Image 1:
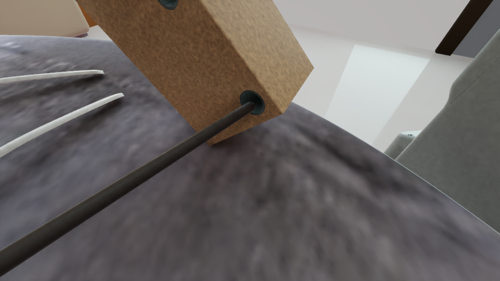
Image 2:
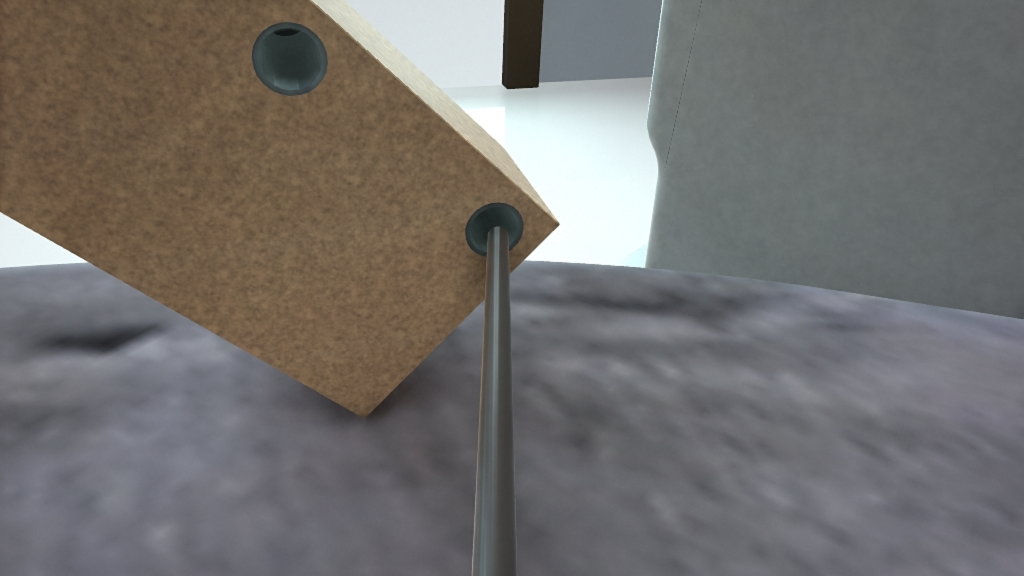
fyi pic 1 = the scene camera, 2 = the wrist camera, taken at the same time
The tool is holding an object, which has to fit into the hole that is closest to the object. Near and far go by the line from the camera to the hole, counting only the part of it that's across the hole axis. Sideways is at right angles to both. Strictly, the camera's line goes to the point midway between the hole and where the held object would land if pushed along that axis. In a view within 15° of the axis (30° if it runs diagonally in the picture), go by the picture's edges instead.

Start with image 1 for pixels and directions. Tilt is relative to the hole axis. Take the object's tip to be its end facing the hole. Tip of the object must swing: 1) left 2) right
1
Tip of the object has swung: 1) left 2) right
2
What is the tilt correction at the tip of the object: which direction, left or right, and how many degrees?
Left, 13°
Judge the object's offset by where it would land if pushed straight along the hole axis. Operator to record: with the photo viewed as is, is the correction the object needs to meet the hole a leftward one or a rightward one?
Leftward
